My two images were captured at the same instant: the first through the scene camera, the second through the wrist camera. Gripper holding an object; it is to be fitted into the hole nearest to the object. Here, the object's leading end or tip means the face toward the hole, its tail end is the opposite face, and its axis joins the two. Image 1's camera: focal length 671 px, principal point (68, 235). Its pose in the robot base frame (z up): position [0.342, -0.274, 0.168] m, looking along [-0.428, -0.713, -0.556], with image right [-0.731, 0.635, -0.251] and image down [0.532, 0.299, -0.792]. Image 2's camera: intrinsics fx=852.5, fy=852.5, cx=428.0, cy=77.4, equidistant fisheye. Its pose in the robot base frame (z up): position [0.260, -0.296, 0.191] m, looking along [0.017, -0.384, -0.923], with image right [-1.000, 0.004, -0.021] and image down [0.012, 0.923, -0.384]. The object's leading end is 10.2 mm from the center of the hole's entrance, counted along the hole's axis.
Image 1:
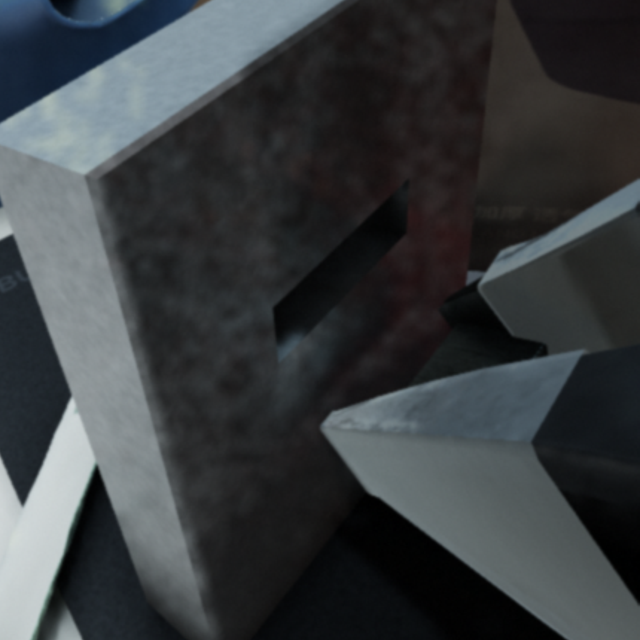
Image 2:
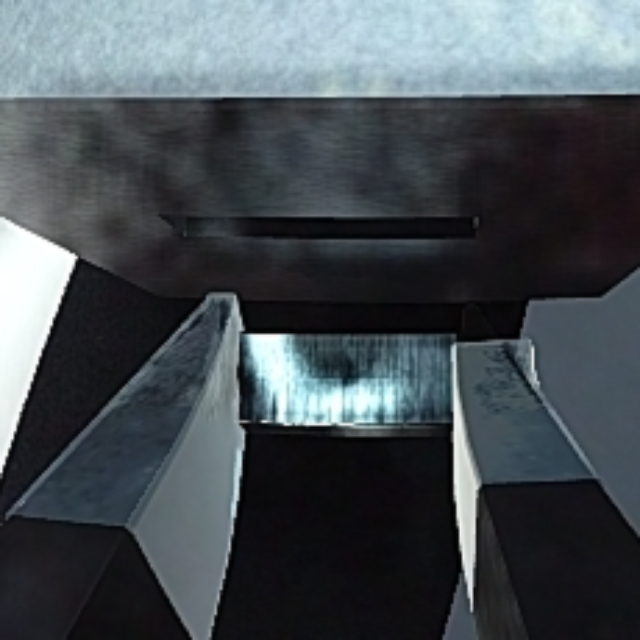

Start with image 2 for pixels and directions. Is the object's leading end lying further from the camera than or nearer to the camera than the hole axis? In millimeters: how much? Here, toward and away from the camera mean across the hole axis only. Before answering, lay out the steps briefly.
Image 2: leading end at (342, 338), hole at (320, 228)
Image 1: leading end at (412, 396), hole at (346, 266)
Let g be the gap along the axis, d the offset away from image 2's camera, and s the offset to the right in image 2
s ≈ 2.9 mm
In image 2 it looks 14.4 mm out along the axis: 0.98 g + 0.21 d = 14.4
In image 1 it looks 15.0 mm across the axis (down is positive): 0.8 d - 0.6 s = 15.0
Solving: g = 10.2 mm, d = 20.9 mm
Answer: Further, 20.9 mm

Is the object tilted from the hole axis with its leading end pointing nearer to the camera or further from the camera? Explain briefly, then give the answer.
If it were straight, the object would be seen about 85° from end-on
It's seen about 72° from end-on
Its tail end leans 85 - 72 = 13° nearer to the camera, so its leading end points further from the camera
Answer: Further

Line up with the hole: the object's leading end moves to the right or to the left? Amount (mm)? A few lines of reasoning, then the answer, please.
Leading end at (342, 338), hole at (320, 228)
Gap along the axis ≈ 10.2 mm
Pushed straight in, it lands at (343, 262)
Its miss has a component of 23.5 px to the right
Scale that way ≈ 8.23 px/mm
Offset = 23.5 / 8.23 = 2.9 mm
Answer: Left, 2.9 mm

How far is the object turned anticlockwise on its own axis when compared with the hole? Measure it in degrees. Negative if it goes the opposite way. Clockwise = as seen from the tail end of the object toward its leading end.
1

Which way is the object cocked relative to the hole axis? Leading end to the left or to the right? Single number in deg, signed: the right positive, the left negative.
1
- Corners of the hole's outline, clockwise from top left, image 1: (272, 308), (409, 178), (406, 233), (278, 364)
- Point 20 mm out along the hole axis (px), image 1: (498, 321)
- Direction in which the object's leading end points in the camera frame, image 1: [-0.57, -0.11, 0.81]
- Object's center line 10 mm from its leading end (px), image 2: (339, 412)
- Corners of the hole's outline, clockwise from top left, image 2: (157, 215), (478, 217), (474, 238), (185, 235)
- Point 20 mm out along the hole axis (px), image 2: (316, 411)
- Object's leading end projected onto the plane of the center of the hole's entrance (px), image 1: (349, 367)

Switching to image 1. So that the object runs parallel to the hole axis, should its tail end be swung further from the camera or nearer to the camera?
Further

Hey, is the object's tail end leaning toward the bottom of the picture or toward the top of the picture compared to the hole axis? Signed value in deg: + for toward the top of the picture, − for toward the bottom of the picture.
9

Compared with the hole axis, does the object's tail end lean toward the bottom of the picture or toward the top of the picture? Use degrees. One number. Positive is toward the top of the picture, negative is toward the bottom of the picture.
9
